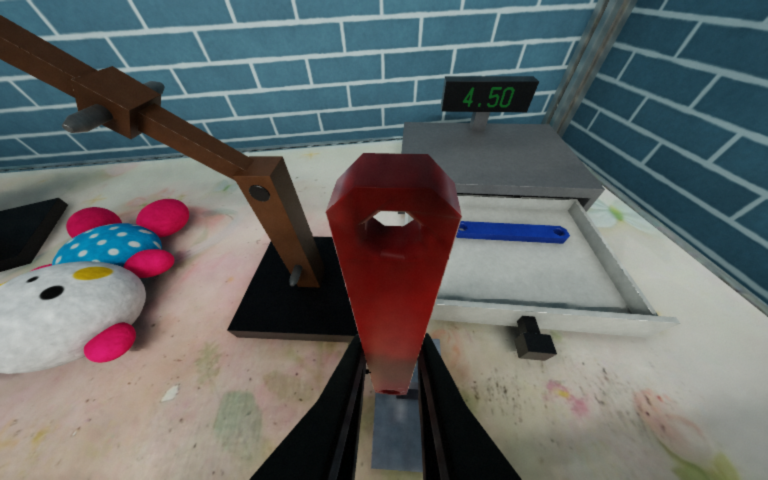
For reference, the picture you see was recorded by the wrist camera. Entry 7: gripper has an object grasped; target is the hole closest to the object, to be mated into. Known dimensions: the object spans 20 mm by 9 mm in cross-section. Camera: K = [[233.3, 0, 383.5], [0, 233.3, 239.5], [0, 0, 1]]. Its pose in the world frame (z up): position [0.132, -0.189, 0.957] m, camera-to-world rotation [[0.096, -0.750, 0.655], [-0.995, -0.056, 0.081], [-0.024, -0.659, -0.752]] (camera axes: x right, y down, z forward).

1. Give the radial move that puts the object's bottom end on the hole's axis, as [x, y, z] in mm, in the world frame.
[0.4, -14.2, 0.0]
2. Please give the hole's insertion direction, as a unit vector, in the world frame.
[0.00, 0.00, -1.00]
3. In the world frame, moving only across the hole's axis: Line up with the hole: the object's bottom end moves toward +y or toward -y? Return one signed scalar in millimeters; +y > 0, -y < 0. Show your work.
Move to the right ≈ 14.1 mm, along [0.10, -1.00, 0.00]
Move toward the bottom of the picture ≈ 1.0 mm, along [-1.00, -0.10, 0.00]
y: 14.1 × -1.0 + 1.0 × -0.1 = -14.2 mm
Answer: -14.2
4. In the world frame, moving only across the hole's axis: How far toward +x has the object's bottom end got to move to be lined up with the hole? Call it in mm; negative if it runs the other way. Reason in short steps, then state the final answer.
Move to the right ≈ 14.1 mm, along [0.10, -1.00, 0.00]
Move toward the bottom of the picture ≈ 1.0 mm, along [-1.00, -0.10, 0.00]
x: 14.1 × 0.1 + 1.0 × -1.0 = 0.4 mm
Answer: 0.4
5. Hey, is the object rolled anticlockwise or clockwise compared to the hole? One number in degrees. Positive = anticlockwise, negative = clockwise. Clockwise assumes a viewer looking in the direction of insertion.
-1
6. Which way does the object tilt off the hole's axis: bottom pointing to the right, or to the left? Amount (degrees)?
0°
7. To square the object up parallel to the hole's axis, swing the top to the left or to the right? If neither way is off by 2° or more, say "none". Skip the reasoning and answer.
none
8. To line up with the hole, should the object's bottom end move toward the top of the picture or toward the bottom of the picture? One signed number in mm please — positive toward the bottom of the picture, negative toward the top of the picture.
1.0
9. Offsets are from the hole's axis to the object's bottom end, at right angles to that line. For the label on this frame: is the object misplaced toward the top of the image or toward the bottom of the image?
Top
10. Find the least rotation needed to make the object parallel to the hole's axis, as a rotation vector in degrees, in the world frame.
[0, -1, 0]
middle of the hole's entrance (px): [411, 390]
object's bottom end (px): [390, 386]
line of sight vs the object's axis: 10°
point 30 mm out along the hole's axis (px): [415, 381]
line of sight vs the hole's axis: 9°
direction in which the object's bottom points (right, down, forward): [0.02, 0.67, 0.75]
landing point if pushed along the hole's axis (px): [390, 389]
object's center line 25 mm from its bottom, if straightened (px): [390, 378]
